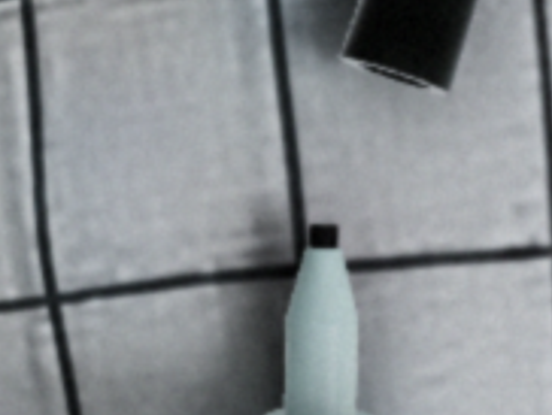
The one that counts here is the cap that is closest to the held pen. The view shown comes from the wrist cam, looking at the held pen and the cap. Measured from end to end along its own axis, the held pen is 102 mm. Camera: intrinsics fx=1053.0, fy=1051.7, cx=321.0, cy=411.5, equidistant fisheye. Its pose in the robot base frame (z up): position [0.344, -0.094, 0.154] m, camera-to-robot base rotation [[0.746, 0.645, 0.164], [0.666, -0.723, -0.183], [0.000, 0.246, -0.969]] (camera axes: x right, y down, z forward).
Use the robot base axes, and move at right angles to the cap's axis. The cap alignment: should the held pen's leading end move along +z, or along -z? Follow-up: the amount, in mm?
Hard to tell from this view: somewhere between 3.0 mm -z and 15.0 mm +z. A closer look or another angle would help.
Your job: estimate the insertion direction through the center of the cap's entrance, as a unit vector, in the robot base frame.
[-0.40, 0.92, 0.00]
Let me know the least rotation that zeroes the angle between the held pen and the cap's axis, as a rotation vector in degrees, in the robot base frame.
[1, 0, -17]
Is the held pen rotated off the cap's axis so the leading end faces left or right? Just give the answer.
Left
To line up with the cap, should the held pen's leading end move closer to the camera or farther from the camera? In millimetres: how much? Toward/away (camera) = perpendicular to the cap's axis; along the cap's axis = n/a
Can't tell exactly from this view: probably between 15.0 mm closer and 5.0 mm farther. A closer look or another angle would help.
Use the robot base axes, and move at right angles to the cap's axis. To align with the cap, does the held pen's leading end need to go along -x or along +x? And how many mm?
+x, 2.5 mm
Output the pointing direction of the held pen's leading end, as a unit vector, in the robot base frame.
[-0.65, 0.76, -0.01]
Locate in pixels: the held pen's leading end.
(324, 224)
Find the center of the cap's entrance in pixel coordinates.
(394, 76)
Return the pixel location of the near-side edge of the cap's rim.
(396, 73)
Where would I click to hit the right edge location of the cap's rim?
(430, 88)
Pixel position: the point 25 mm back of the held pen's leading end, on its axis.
(320, 403)
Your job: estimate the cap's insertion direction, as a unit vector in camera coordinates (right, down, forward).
[0.31, -0.92, -0.23]
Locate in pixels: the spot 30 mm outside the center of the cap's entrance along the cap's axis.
(325, 284)
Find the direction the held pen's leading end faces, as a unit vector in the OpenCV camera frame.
[0.02, -0.97, -0.23]
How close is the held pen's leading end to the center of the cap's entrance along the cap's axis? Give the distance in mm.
22.3 mm
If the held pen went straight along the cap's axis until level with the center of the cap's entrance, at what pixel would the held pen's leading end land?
(375, 70)
